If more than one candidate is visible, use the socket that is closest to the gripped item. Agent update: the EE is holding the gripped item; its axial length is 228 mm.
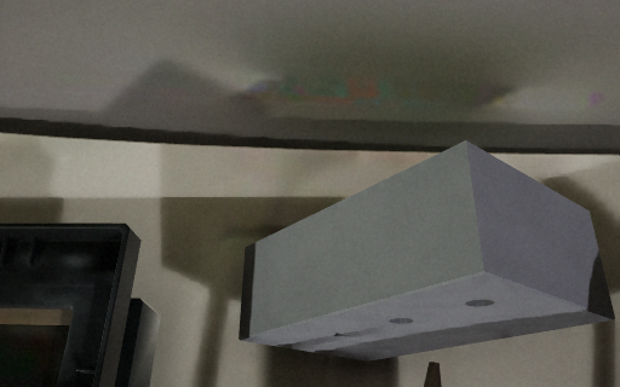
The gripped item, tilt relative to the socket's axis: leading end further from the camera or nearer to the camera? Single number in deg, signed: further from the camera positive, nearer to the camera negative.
-3
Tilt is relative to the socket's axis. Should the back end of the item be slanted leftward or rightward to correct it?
It should be slanted rightward.
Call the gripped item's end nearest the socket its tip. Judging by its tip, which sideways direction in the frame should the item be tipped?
Left
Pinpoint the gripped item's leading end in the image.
(434, 362)
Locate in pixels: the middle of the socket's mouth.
(401, 320)
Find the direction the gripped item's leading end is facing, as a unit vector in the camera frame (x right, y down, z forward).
[0.16, -0.92, 0.37]
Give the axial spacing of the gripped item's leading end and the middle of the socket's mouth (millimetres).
10.8 mm
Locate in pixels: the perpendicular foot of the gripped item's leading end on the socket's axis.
(404, 364)
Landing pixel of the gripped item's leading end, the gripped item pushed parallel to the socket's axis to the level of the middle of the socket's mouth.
(430, 318)
